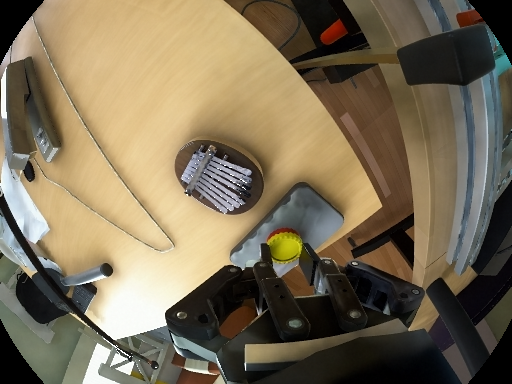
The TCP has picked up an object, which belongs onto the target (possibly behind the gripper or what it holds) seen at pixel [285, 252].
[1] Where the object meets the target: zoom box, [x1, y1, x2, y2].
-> [230, 200, 330, 300]
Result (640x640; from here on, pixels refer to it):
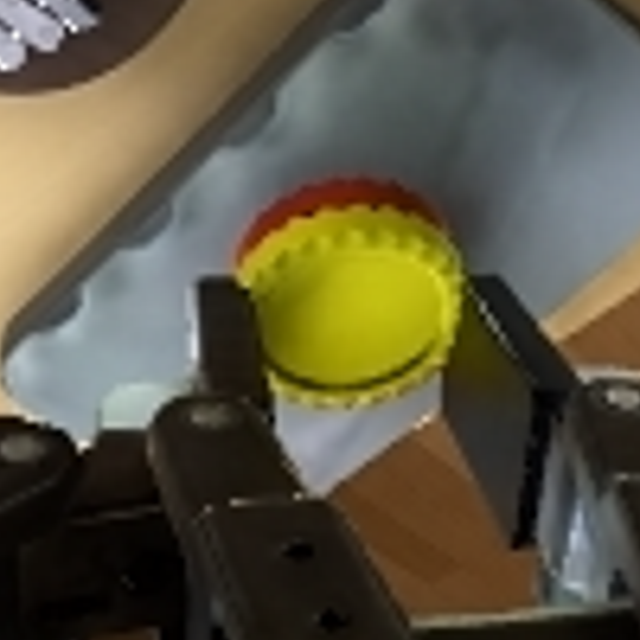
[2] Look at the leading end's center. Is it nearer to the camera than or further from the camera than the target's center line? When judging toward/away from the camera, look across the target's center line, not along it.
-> Nearer
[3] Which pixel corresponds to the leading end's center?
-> [346, 295]
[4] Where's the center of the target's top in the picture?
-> [355, 333]
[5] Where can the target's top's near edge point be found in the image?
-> [339, 249]
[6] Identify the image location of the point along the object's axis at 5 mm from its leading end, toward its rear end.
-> [351, 320]
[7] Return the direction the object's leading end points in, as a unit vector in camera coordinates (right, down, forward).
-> [-0.02, -0.45, 0.89]
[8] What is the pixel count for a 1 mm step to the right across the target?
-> 7.3
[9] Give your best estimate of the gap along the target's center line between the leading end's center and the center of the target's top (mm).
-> 0
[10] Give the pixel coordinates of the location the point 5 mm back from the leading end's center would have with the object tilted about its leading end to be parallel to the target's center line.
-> [351, 321]
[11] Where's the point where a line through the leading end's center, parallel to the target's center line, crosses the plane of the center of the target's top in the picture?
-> [346, 294]
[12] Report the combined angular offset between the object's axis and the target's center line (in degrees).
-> 1
